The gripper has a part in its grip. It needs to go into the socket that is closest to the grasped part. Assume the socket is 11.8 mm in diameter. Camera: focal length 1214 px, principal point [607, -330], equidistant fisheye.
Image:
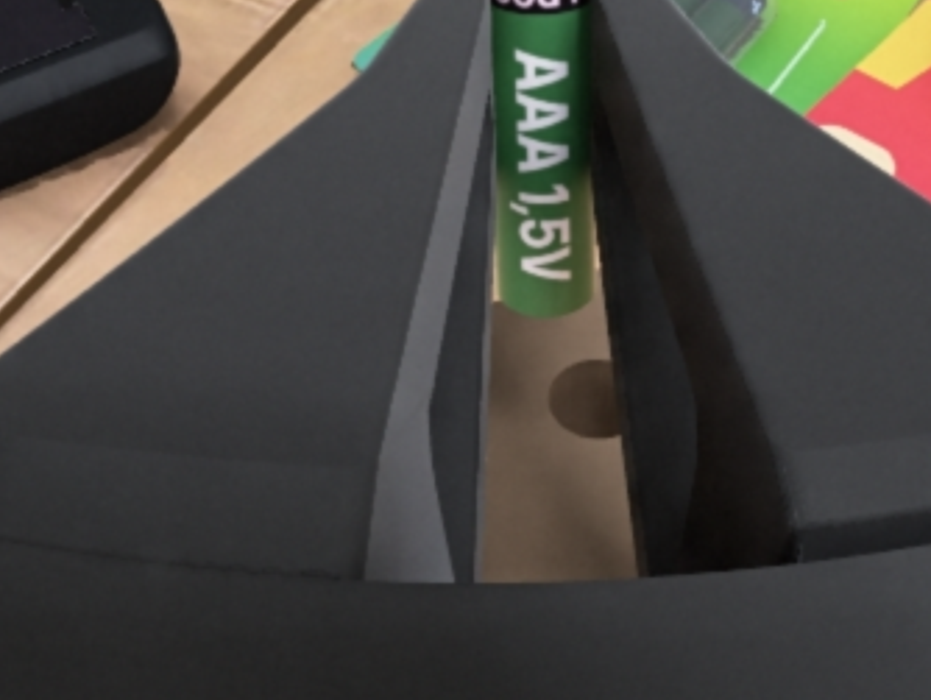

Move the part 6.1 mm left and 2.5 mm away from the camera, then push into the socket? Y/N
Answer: No. That move goes the wrong way. Swing the part's tail end 2 deg right and 18 deg towards the camera, pivoting on its leading end. Shift the part 6.1 mm right and 2.5 mm away from the camera. Then slide it straight in.

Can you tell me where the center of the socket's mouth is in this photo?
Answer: [597, 398]

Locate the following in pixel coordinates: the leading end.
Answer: [546, 292]

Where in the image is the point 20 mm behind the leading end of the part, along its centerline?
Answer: [542, 127]

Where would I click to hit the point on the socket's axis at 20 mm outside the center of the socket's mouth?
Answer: [603, 304]

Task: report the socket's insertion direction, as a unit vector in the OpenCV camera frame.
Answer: [-0.04, 0.92, 0.40]

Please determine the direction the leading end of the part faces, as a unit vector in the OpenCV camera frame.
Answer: [0.00, 0.99, 0.11]

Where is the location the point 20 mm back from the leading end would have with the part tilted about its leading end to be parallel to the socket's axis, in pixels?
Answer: [547, 165]

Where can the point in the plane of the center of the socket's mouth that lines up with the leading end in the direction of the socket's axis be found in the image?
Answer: [545, 413]

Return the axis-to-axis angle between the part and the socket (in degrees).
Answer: 18
